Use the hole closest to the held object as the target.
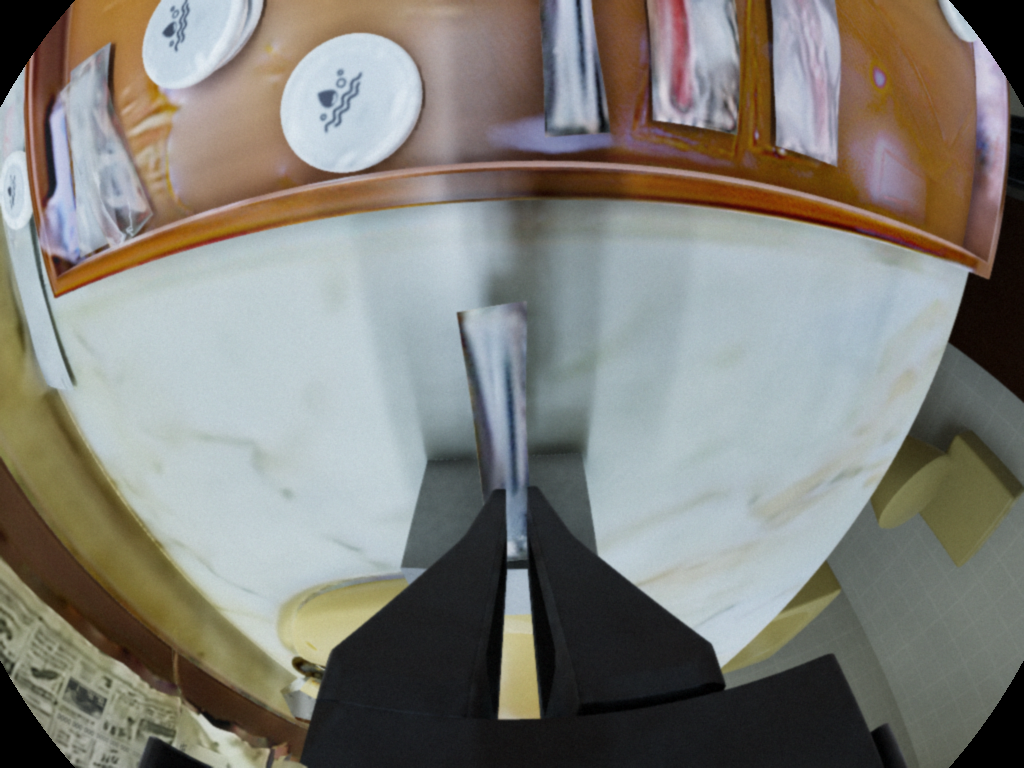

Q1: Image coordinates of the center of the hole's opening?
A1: (513, 555)
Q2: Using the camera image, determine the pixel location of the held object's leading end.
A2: (512, 561)
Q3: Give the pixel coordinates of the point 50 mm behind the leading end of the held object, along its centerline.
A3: (500, 423)
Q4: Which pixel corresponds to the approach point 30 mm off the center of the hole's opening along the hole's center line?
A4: (504, 497)
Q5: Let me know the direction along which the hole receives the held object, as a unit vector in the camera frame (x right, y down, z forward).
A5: [0.08, 0.84, 0.53]
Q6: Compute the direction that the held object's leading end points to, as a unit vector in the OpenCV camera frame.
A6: [0.06, 0.94, 0.33]
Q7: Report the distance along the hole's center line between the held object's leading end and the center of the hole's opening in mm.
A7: 3.0 mm
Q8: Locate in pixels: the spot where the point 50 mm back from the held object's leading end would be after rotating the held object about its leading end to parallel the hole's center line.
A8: (495, 447)
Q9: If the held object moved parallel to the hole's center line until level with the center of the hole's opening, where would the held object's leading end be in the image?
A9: (513, 566)
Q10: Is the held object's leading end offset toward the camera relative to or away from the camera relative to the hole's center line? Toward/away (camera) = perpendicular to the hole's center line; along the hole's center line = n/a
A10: toward
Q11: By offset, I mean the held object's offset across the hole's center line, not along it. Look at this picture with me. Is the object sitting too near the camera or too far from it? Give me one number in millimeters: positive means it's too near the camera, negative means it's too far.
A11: +4.6 mm
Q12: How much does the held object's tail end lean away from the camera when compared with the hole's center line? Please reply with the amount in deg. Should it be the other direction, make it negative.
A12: 12
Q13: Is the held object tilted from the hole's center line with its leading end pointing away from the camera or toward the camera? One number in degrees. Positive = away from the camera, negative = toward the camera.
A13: -12
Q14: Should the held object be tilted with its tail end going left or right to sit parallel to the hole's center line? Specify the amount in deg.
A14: left, 2°
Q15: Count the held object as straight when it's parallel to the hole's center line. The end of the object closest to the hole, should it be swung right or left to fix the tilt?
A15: It should be swung right.
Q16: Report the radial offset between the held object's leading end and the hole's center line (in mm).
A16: 4.7 mm
